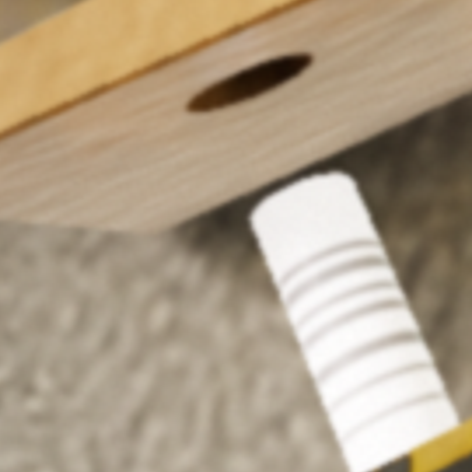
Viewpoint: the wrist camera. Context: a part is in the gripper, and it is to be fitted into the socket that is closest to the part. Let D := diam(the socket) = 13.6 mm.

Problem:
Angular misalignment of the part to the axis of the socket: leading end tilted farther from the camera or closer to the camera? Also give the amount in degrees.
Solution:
14° farther
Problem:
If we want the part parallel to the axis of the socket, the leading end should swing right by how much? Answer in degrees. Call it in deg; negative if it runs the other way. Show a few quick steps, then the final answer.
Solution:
Leading end at [302, 202]
20 mm back along its center line: [379, 383]
If it were straight, that would be at [383, 387]
The difference has a component of 2.4 px left
At about 10.53 px/mm, that's 2.4 / 10.53 = 0.2 mm
Its back end leans asin(0.2 / 20) = 1° that way, so its leading end points right
=> -1
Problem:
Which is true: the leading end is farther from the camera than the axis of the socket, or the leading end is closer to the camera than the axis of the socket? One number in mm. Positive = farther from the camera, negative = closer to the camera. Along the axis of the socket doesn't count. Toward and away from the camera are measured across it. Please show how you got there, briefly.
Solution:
Leading end at [302, 202], socket at [250, 83]
Gap along the axis ≈ 13.0 mm
Pushed straight in, it lands at [251, 84]
Its miss has a component of 1.7 px farther from the camera
Scale that way ≈ 2.16 px/mm
Offset = 1.7 / 2.16 = 0.8 mm
=> 0.8
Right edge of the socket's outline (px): [314, 57]
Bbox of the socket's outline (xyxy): [185, 53, 313, 112]
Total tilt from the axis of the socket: 14°
